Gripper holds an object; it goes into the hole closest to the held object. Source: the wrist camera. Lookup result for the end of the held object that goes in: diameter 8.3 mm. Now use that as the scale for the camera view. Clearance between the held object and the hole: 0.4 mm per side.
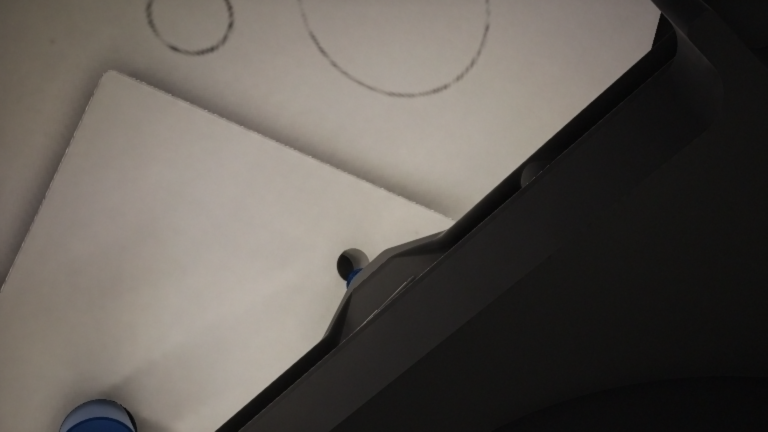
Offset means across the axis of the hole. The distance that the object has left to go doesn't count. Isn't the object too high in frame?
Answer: No
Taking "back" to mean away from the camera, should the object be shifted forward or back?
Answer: back
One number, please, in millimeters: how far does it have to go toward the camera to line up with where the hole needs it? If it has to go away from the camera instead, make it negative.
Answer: -1.4 mm
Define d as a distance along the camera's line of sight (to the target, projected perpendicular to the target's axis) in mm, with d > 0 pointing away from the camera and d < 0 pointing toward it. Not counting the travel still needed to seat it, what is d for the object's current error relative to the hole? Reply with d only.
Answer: -1.4
